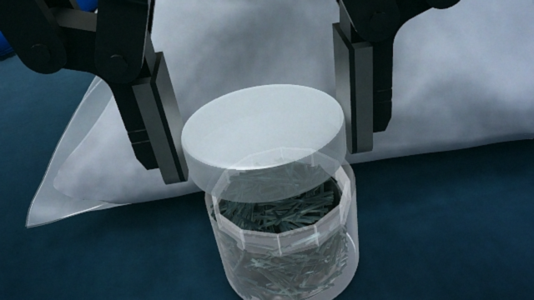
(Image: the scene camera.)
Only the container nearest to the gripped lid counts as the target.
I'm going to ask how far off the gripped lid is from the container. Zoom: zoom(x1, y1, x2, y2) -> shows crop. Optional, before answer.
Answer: zoom(130, 10, 420, 300)
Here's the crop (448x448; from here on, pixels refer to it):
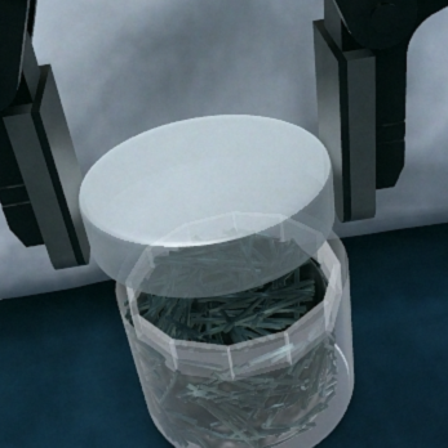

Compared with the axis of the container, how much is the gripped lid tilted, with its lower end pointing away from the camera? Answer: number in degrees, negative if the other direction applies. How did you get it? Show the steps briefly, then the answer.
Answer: If it were straight, the gripped lid would be seen about 56° from end-on
It's seen about 57° from end-on
Its upper end leans 57 - 56 = 1° further from the camera, so its lower end points nearer to the camera
=> -1

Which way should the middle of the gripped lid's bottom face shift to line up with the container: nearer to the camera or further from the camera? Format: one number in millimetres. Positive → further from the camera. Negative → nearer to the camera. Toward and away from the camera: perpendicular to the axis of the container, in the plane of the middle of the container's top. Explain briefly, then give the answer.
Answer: Lower end at (211, 218), container at (230, 272)
Gap along the axis ≈ 10.7 mm
Pushed straight on, it lands at (217, 255)
Its miss has a component of 18.8 px further from the camera
Scale that way ≈ 2.73 px/mm
Offset = 18.8 / 2.73 = 6.9 mm
=> -6.9

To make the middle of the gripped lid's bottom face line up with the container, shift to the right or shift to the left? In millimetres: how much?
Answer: right, 2.3 mm
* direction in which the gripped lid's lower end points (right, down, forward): [0.14, 0.82, 0.55]
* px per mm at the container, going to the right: 4.5
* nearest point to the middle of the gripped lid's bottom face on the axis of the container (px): (224, 234)
